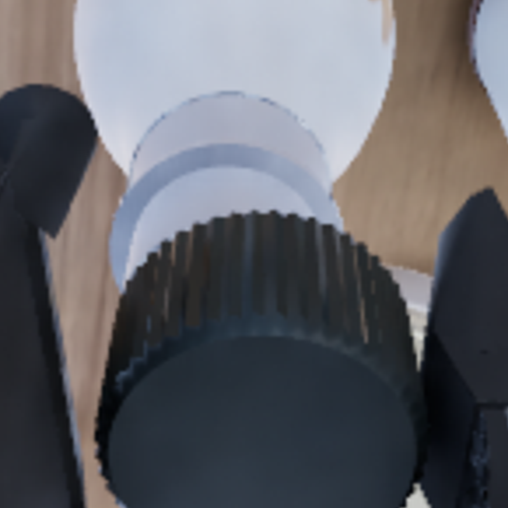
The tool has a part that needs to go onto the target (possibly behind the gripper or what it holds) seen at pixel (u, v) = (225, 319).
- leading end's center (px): [262, 337]
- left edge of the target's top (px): [118, 318]
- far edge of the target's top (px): [225, 408]
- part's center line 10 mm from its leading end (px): [262, 396]
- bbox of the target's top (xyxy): [118, 223, 331, 408]
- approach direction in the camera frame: [-0.01, -0.45, 0.89]
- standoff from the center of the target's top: 17.8 mm
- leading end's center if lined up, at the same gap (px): [223, 400]
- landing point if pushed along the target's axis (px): [260, 261]
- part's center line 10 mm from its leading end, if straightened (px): [263, 389]
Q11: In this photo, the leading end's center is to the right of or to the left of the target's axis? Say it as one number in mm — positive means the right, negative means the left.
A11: +4.2
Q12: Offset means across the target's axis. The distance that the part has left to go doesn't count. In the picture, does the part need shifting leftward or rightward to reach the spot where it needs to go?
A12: It needs shifting leftward.
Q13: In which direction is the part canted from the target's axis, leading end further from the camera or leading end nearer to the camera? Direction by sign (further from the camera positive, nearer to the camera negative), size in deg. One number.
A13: -5
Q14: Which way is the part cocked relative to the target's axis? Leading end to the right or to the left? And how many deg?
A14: 1° right
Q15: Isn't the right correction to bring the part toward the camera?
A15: No
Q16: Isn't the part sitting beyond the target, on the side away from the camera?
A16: No
